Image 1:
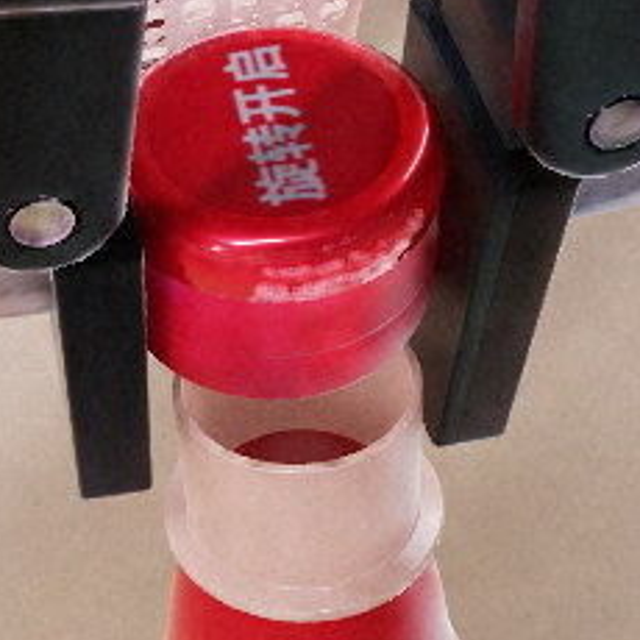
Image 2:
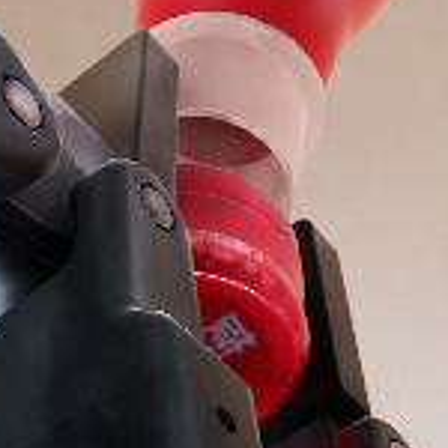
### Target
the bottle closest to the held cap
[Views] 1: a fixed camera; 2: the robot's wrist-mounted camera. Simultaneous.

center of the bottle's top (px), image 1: [296, 378]
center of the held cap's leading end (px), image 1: [271, 276]
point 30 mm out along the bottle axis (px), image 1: [286, 110]
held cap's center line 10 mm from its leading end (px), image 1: [271, 201]
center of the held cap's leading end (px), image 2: [180, 261]
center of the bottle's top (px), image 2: [200, 187]
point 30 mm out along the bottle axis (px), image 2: [159, 360]
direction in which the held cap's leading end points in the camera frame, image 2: [-0.03, -0.55, 0.84]
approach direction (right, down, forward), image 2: [0.12, -0.64, 0.76]
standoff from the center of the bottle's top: 0.0113 m
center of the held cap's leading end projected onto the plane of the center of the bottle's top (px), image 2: [195, 202]
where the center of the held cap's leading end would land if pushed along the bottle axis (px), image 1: [275, 366]
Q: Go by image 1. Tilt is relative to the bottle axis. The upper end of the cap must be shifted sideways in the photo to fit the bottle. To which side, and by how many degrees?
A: Left, 2°
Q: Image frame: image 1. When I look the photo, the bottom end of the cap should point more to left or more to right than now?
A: right
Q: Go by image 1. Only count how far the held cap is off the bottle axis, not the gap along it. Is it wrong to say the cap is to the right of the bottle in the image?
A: Yes
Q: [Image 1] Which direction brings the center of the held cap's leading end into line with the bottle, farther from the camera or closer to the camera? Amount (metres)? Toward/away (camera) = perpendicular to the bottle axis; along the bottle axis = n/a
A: 0.0018 m closer
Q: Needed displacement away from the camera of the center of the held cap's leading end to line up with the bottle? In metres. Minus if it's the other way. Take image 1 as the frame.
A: -0.0018
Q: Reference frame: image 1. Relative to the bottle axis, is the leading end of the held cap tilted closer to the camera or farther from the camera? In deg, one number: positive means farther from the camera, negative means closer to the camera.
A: 11
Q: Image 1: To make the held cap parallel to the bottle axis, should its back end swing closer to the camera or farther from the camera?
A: farther
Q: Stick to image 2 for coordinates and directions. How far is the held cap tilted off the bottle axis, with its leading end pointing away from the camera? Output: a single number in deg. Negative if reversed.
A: 9
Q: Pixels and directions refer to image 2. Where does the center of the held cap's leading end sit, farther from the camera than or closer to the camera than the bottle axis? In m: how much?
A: 0.0026 m farther
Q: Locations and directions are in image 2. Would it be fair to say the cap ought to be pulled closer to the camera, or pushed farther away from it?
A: pulled
